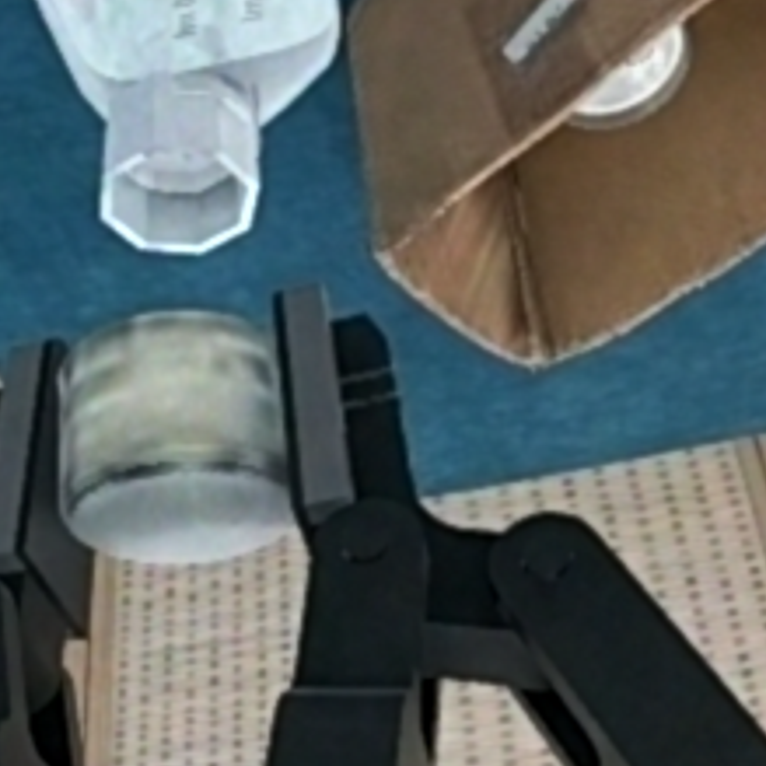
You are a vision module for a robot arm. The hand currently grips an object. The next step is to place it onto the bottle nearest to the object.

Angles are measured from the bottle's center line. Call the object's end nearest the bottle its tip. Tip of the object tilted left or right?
Left
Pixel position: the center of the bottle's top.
[178, 201]
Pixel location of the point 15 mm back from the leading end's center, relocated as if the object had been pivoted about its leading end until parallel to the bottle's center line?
[177, 474]
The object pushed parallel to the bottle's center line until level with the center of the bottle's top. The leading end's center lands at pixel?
[176, 174]
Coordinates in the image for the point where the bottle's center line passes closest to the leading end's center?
[179, 403]
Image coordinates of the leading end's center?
[177, 378]
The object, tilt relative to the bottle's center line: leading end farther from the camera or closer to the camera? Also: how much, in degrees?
2.1° closer
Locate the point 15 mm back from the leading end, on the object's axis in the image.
[183, 476]
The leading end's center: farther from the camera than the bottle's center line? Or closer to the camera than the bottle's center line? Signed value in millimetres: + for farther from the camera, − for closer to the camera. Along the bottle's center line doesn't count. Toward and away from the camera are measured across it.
-6.3
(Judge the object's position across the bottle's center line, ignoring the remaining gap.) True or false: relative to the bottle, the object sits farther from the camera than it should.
False
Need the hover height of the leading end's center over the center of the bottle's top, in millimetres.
38.9
